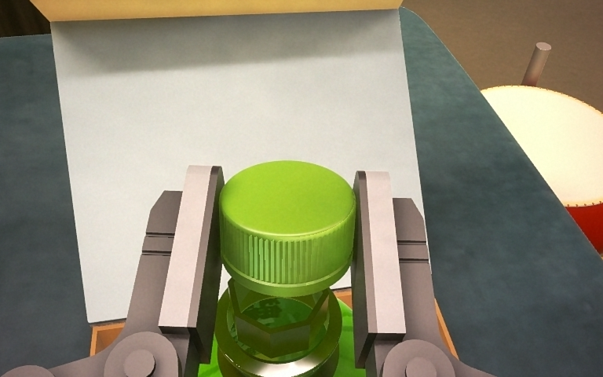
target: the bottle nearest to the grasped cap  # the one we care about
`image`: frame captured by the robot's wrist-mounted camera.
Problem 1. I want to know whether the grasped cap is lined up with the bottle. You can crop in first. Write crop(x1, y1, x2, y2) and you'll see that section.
crop(180, 147, 410, 377)
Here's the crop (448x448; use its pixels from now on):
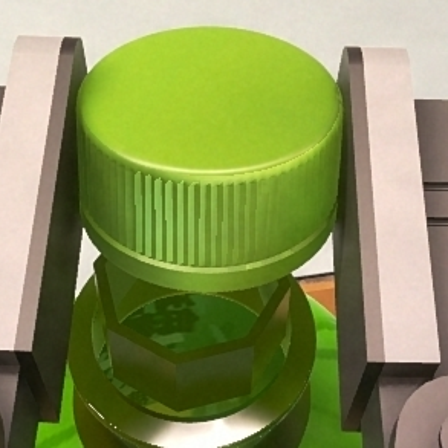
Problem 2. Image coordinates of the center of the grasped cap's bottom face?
[208, 200]
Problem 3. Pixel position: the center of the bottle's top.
[191, 274]
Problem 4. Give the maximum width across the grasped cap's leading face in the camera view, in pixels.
256 px
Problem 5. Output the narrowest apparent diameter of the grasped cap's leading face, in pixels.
168 px
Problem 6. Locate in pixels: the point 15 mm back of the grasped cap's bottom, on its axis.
[210, 96]
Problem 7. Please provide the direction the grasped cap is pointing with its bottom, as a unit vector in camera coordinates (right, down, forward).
[-0.02, 0.83, 0.56]
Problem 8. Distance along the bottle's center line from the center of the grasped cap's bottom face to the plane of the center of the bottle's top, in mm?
12.2 mm
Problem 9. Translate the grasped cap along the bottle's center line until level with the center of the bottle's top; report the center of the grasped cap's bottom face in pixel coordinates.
[208, 259]
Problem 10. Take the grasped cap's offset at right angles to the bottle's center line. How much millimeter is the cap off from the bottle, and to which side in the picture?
2.1 mm to the right
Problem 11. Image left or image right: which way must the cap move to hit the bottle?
Image left
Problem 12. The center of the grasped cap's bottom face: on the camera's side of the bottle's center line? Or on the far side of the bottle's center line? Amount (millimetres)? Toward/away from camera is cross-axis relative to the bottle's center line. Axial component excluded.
far side, 2.3 mm
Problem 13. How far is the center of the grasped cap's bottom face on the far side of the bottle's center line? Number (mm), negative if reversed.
2.3
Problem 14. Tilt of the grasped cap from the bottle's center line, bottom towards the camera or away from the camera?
towards
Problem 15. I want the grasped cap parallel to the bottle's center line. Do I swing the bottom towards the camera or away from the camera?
away
